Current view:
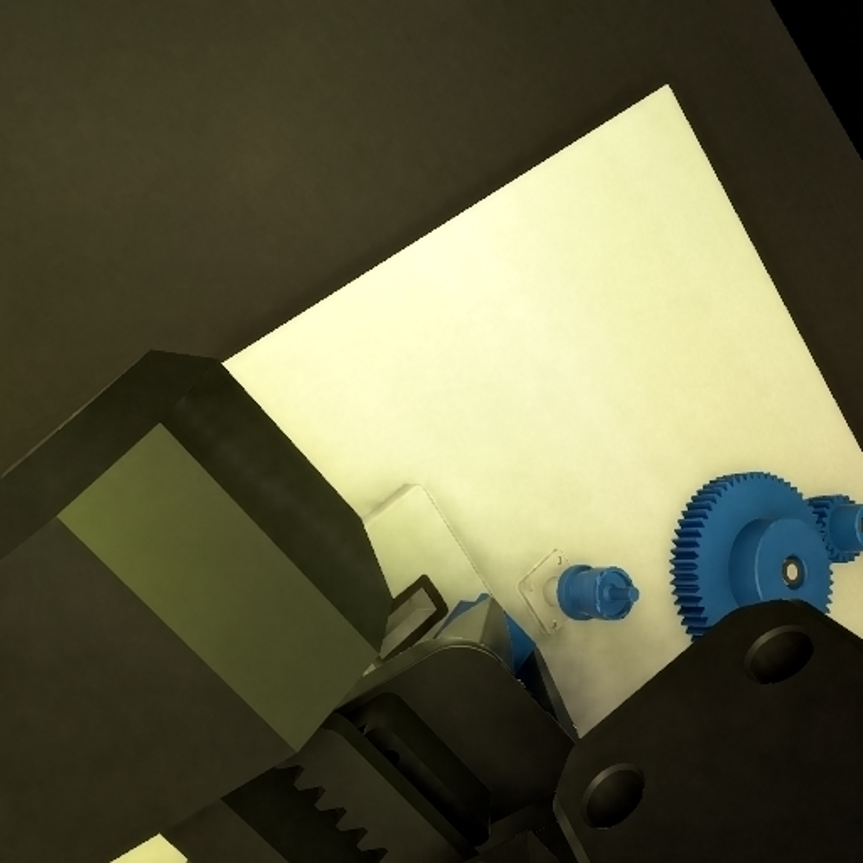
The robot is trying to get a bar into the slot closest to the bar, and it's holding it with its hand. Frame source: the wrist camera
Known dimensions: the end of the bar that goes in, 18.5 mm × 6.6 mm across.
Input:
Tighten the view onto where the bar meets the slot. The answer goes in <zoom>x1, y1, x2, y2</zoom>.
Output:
<zoom>340, 560, 510, 730</zoom>
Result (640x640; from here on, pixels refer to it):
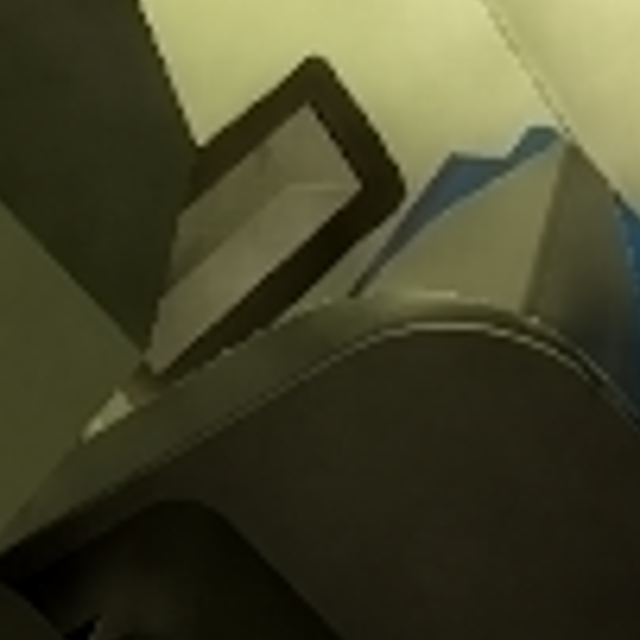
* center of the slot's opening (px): (236, 236)
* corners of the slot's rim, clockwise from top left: (96, 286), (311, 97), (370, 189), (159, 381)
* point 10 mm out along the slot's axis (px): (313, 244)
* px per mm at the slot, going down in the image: 15.8
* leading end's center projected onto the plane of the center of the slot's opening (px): (298, 290)
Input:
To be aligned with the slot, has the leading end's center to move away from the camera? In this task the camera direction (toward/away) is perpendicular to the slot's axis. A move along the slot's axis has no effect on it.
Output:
no
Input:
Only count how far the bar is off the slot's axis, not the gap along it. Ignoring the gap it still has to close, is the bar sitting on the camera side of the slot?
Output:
No
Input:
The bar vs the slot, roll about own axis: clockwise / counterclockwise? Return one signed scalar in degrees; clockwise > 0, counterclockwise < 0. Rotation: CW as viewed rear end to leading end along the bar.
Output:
-12
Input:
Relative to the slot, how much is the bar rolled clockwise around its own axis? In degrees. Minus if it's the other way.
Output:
-12
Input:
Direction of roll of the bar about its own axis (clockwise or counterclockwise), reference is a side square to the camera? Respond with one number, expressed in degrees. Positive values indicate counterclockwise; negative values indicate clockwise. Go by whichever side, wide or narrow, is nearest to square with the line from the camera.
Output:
-33
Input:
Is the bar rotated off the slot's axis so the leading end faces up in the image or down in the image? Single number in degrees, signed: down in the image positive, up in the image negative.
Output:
0
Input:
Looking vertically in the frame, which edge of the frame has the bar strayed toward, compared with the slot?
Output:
The bottom edge
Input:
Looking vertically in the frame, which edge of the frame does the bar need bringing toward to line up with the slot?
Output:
The top edge
